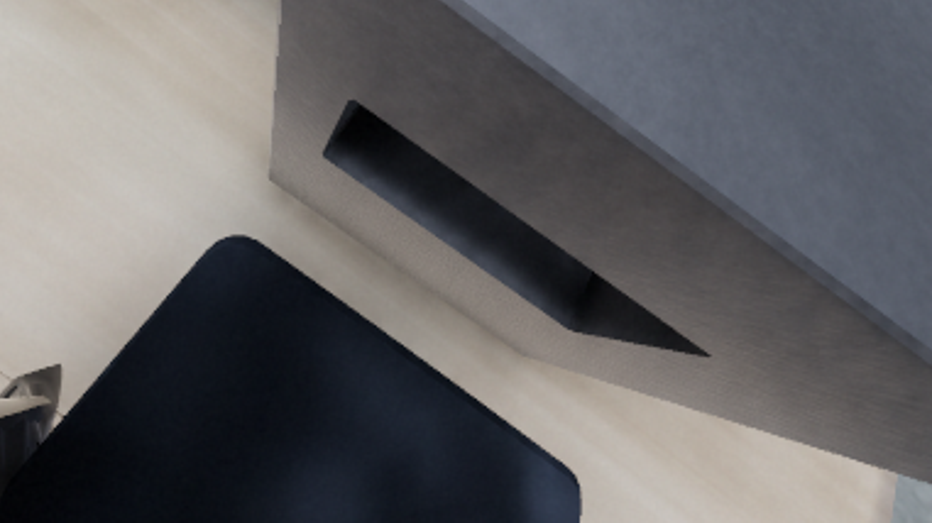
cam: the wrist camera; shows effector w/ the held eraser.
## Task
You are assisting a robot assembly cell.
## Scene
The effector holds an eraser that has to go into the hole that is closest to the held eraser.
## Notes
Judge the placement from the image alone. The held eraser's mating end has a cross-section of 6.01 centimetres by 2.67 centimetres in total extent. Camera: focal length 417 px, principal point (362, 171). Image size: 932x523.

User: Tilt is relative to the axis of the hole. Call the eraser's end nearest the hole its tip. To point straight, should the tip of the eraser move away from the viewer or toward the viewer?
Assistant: away
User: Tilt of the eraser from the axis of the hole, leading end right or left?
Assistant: right
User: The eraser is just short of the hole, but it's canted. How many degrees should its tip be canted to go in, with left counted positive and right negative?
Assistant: +2°
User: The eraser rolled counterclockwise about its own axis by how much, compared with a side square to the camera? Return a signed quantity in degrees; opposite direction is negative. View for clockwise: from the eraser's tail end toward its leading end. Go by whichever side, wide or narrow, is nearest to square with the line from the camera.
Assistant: -23
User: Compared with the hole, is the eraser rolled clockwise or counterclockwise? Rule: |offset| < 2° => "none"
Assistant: clockwise
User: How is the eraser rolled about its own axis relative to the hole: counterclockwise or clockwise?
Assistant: clockwise
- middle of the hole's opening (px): (484, 239)
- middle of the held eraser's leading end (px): (389, 337)
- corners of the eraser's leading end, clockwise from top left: (237, 225), (591, 480), (480, 403), (240, 230)
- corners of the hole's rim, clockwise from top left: (350, 96), (715, 358), (571, 331), (321, 155)
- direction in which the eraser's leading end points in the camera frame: [0.56, -0.78, 0.29]
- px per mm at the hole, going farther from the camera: 2.0
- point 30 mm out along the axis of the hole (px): (393, 414)
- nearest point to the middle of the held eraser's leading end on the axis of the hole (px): (422, 358)
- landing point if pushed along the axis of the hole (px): (454, 221)
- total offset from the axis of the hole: 5.7 mm
